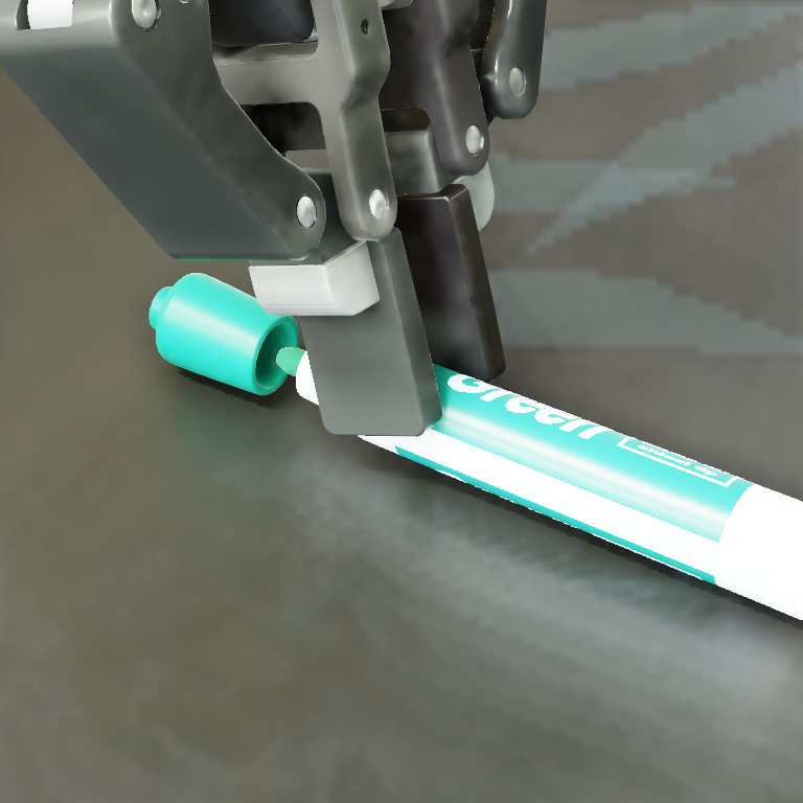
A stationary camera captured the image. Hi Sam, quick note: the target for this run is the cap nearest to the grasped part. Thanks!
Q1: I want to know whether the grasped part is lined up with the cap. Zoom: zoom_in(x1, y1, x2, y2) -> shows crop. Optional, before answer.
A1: zoom_in(220, 290, 350, 420)
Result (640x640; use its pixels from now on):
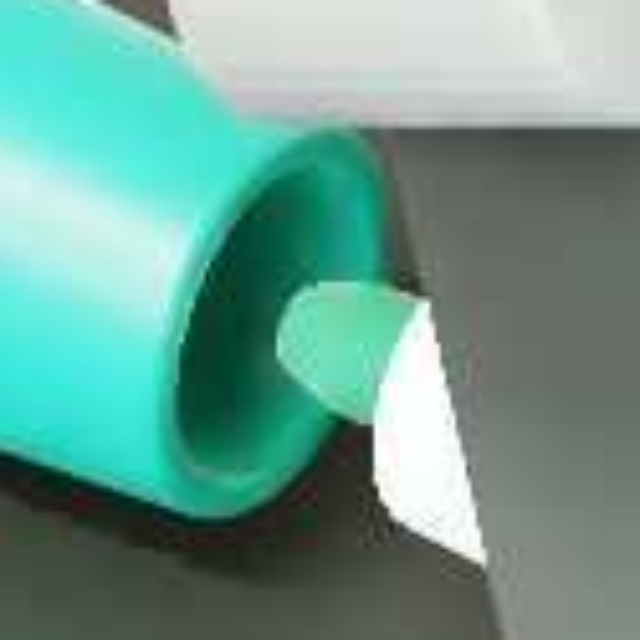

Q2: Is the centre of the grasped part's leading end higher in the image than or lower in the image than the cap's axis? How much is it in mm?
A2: 0 mm

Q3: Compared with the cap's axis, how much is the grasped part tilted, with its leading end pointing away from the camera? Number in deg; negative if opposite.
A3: -1

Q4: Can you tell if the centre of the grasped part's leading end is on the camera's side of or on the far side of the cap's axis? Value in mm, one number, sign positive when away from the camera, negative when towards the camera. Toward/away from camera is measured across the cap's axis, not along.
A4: -2

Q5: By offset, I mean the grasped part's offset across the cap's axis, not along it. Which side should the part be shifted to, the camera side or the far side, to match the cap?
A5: The far side, 2 mm.
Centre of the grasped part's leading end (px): x=297, y=324
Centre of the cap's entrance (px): x=276, y=322
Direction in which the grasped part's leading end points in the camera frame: [-0.84, -0.33, 0.43]
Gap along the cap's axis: 2 mm
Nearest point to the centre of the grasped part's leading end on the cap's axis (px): x=324, y=340
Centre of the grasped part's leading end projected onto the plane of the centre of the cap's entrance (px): x=249, y=306
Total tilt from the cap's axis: 1°
